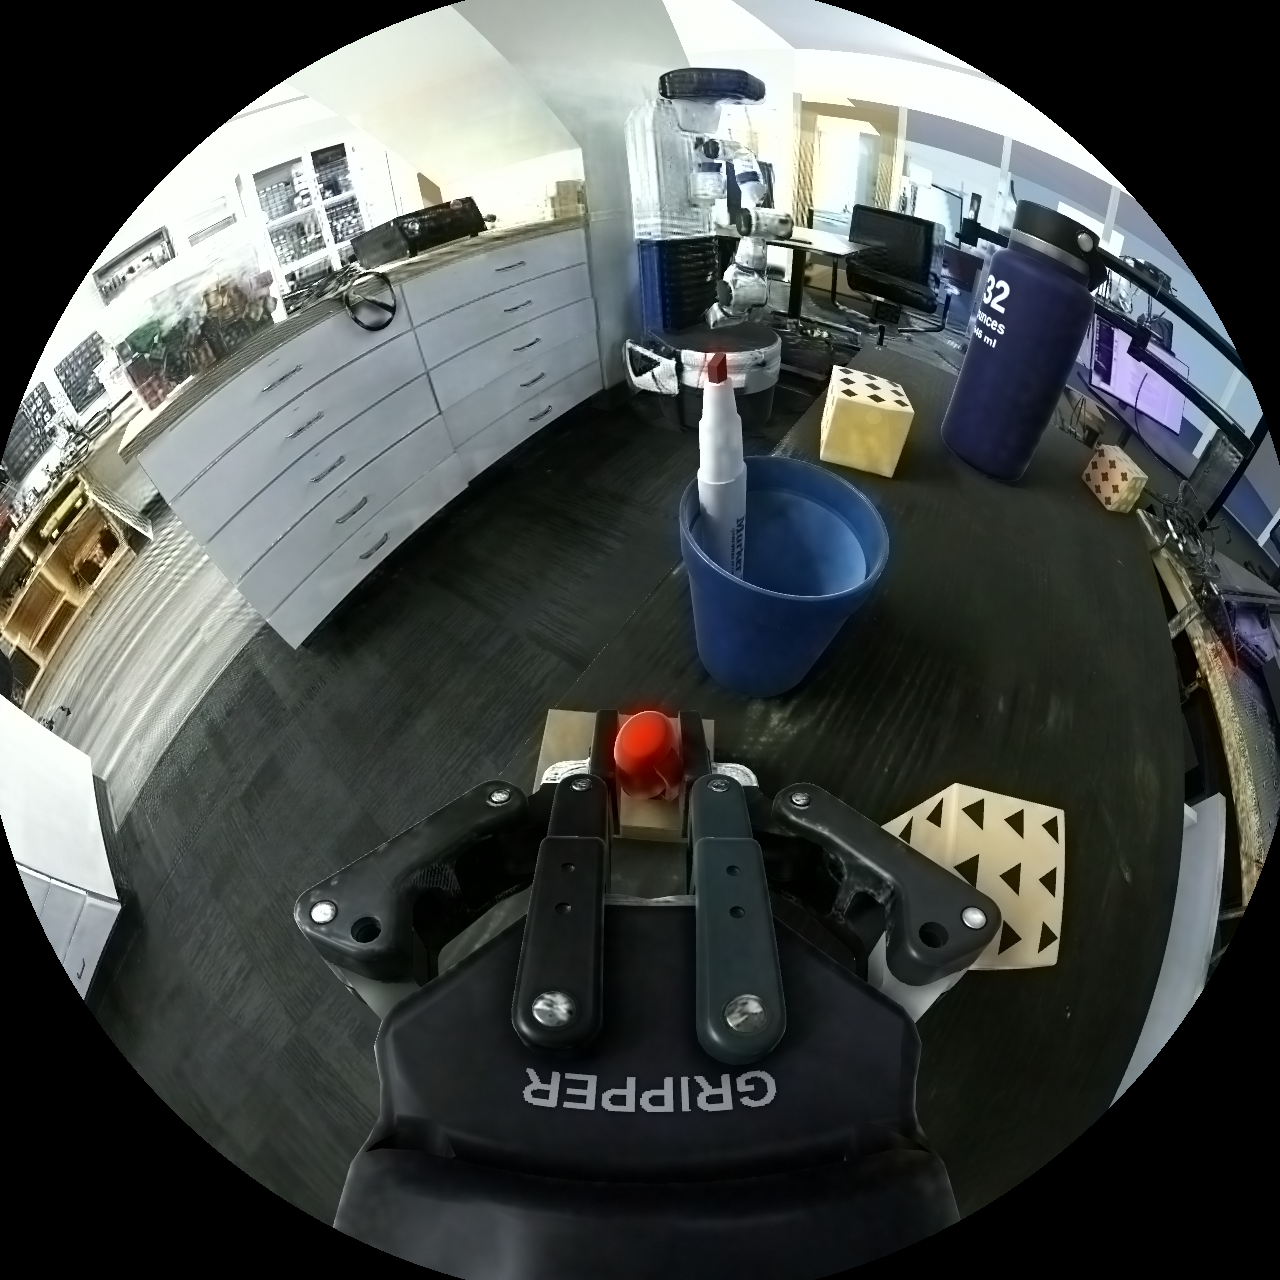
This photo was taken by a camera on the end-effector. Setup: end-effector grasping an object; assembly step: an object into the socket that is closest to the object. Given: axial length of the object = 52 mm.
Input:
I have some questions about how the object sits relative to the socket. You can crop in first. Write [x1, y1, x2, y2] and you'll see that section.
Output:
[540, 660, 730, 850]
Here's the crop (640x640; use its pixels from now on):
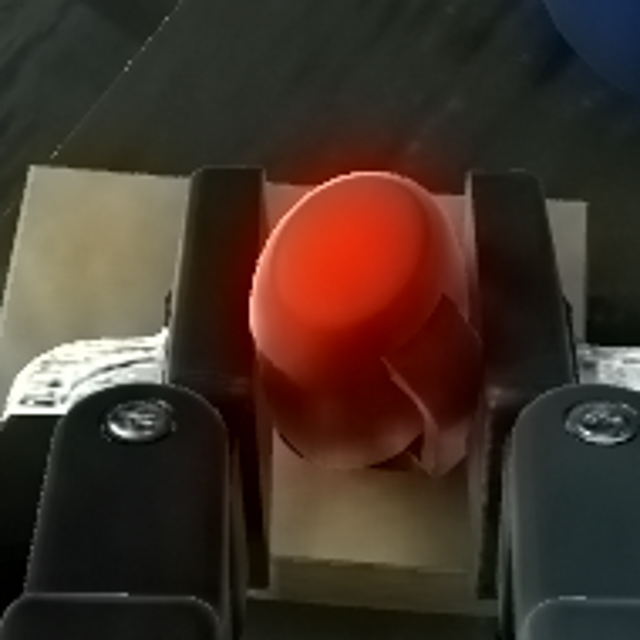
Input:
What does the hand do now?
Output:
Swing the object's back end 6° away from the viewer, pivoting on its leading end. Move the object 2.0 mm away from the viewer. Then guide it straight in.
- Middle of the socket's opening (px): (379, 379)
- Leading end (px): (382, 390)
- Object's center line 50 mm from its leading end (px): (365, 263)
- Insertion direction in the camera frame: [0.06, 0.55, 0.83]
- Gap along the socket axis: 2.6 mm
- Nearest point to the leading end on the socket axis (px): (378, 371)
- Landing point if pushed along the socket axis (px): (382, 397)
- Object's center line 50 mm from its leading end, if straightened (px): (359, 195)
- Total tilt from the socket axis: 6°
